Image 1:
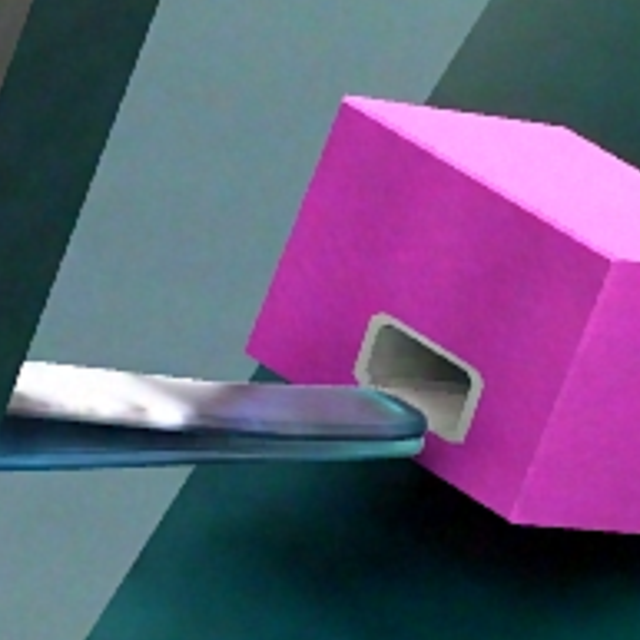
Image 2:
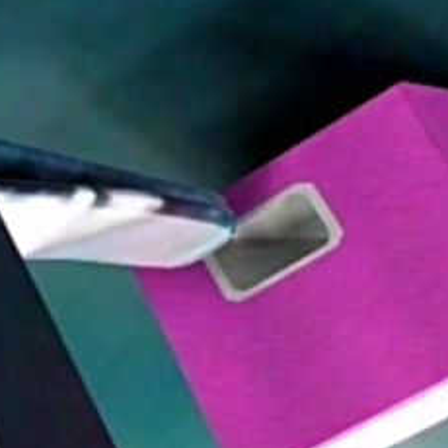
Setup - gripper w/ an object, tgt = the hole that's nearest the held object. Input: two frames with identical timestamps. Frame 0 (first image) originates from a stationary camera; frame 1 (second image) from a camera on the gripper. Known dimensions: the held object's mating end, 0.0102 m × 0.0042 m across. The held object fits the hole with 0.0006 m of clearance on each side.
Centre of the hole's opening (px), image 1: (417, 377)
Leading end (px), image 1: (404, 421)
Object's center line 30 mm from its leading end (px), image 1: (141, 416)
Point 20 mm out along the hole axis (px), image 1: (254, 361)
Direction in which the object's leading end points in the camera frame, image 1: [0.69, 0.02, 0.72]
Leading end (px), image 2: (207, 235)
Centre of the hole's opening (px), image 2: (269, 242)
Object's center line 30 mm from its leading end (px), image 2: (32, 211)
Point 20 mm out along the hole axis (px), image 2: (167, 243)
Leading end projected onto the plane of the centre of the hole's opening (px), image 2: (226, 235)
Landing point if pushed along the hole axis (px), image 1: (435, 424)
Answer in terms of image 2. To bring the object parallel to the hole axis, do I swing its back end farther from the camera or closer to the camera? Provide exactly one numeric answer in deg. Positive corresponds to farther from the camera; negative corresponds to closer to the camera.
-1
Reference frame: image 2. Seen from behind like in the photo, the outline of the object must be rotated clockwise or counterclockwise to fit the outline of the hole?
clockwise
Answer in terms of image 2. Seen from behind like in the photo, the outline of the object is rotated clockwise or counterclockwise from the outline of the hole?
counterclockwise
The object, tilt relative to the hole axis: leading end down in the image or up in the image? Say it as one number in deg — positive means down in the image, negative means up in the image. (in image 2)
4
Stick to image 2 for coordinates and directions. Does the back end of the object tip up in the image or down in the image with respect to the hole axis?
Up
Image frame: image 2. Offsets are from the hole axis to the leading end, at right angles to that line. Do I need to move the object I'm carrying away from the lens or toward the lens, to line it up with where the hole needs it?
I need to move it toward the lens.
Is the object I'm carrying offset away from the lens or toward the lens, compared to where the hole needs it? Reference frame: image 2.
It's offset away from the lens.
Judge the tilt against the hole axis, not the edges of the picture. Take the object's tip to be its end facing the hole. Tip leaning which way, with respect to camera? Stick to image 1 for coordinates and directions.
Toward the camera.
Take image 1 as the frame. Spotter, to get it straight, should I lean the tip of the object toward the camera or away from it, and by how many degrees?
Away from the camera, 2°
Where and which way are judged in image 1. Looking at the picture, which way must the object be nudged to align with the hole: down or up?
Up
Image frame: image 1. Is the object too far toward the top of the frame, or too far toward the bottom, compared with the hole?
Too far toward the bottom
